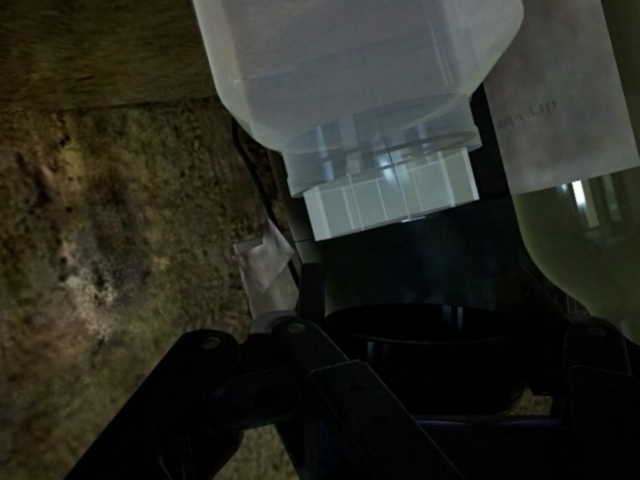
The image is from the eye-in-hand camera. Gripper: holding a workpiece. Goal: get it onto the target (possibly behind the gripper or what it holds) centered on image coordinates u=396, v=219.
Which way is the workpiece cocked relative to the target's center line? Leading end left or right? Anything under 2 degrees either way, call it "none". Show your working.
Leading end at (420, 319)
10 mm back along its center line: (420, 354)
If it were straight, that would be at (429, 354)
The difference has a component of 8.9 px left
At about 3.58 px/mm, that's 8.9 / 3.58 = 2.5 mm
Its tail end leans asin(2.5 / 10) = 14° that way, so its leading end points right
=> right

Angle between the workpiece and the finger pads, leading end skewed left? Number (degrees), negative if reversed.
0
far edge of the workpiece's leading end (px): (416, 302)
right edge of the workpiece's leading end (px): (522, 321)
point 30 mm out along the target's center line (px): (422, 318)
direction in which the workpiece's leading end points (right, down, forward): [-0.01, -1.00, -0.06]
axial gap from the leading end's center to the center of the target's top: 28.7 mm
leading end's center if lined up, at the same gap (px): (421, 314)
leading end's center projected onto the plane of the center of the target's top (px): (394, 220)
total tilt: 14 degrees
